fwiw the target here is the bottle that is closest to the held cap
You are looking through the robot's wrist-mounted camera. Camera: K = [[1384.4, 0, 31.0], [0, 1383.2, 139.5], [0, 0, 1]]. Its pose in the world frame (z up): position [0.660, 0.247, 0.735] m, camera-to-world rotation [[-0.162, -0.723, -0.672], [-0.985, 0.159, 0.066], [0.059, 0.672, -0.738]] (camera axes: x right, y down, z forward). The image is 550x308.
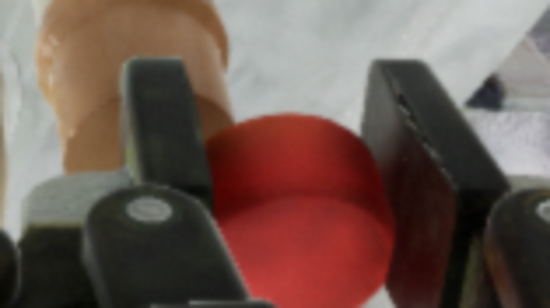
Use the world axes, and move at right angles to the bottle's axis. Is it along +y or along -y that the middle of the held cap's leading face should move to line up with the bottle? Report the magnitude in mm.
+y, 14.0 mm
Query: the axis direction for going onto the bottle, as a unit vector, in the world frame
[0.00, 0.00, -1.00]
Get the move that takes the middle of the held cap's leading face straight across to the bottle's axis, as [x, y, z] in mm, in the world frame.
[0.6, 14.0, 0.0]
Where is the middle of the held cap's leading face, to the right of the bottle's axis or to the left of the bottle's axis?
right
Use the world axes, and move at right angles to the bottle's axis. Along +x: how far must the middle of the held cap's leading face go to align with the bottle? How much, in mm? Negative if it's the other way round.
+0.6
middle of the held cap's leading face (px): (275, 189)
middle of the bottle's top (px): (151, 157)
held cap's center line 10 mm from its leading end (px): (285, 251)
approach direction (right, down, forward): [-0.06, -0.67, 0.74]
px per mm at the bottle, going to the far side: 5.7
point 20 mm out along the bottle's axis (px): (172, 276)
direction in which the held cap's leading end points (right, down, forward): [0.01, -0.68, 0.73]
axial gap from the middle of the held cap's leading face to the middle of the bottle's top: 8.3 mm
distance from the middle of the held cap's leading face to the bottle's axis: 14.1 mm
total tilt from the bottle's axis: 4°
